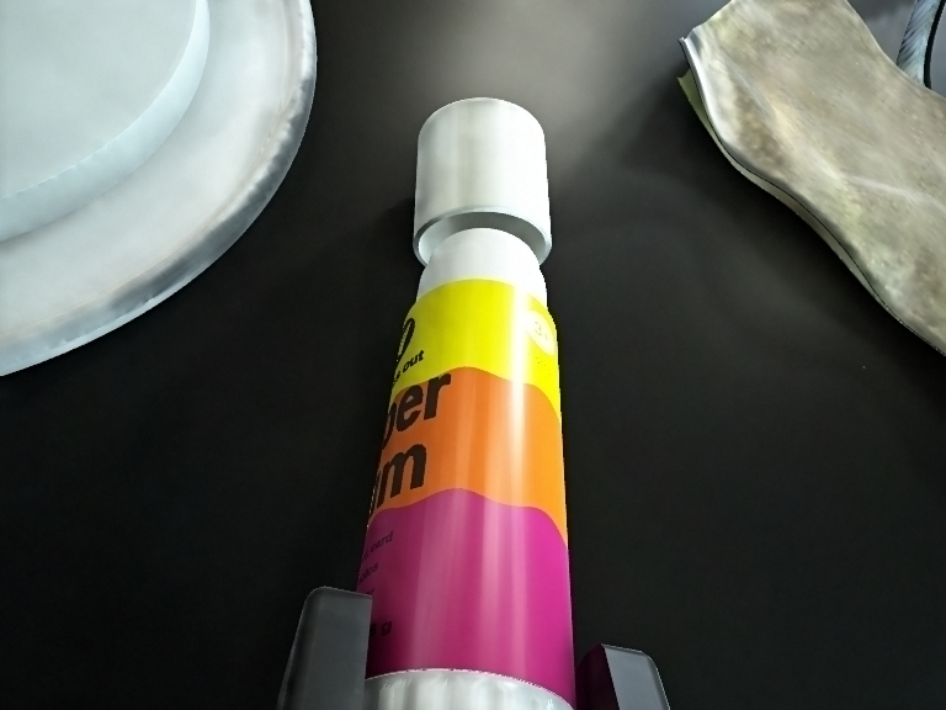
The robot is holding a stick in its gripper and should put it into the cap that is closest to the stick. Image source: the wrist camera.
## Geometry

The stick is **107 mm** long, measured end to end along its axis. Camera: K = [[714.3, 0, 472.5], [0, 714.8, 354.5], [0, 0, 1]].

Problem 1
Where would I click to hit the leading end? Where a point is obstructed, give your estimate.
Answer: (483, 274)

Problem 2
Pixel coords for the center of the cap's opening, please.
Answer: (482, 249)

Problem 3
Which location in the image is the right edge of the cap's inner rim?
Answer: (546, 248)

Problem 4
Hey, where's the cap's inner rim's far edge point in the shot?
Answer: (482, 281)

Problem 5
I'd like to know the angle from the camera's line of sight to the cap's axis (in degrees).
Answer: 58

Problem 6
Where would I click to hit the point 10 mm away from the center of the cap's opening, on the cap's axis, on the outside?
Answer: (482, 288)

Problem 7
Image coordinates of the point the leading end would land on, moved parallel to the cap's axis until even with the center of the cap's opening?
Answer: (483, 241)

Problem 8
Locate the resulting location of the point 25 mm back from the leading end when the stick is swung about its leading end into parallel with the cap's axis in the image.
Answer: (484, 384)

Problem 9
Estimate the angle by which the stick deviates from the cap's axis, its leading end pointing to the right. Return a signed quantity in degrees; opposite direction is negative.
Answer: +3

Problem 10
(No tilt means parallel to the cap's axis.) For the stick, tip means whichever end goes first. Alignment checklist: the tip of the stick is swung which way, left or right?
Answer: right

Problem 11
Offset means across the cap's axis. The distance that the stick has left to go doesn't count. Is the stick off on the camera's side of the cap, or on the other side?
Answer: the camera's side

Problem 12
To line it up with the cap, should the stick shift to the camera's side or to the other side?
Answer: the other side

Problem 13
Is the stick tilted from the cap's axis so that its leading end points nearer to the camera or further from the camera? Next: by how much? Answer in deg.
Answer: 22° further

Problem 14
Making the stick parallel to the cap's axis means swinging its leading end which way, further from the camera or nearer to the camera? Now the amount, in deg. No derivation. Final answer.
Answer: 22° nearer
